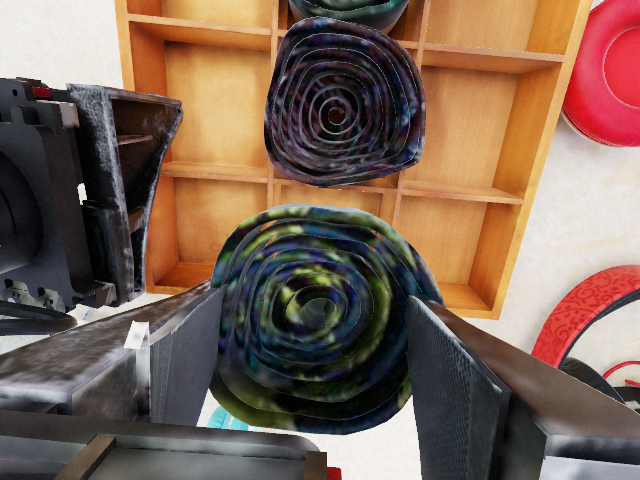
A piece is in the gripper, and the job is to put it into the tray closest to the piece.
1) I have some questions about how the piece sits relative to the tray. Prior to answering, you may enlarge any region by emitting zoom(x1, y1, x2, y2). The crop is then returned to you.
zoom(160, 90, 530, 460)
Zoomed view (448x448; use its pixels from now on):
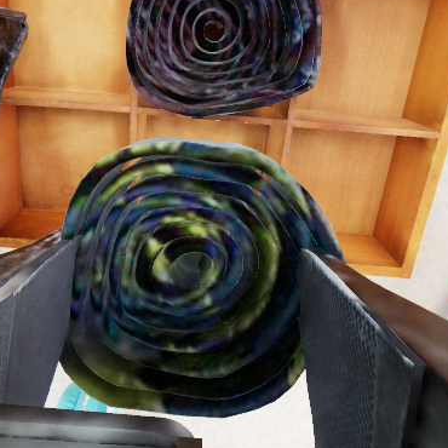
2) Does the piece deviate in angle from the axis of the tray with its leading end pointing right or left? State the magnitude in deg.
0°
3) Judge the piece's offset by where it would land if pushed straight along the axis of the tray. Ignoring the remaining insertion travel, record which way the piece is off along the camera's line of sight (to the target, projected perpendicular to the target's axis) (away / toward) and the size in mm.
Toward, 3 mm
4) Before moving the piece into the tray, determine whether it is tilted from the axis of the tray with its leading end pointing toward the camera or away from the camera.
Away
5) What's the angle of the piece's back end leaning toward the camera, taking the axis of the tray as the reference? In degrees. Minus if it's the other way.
11
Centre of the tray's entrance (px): (205, 190)
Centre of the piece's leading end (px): (193, 229)
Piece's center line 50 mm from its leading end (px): (192, 271)
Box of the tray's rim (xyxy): [132, 113, 286, 258]
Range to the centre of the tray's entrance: 23.1 cm
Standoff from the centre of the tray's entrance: 57 mm
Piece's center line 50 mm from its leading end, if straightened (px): (192, 298)
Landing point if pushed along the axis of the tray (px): (194, 186)
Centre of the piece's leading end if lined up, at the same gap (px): (208, 234)
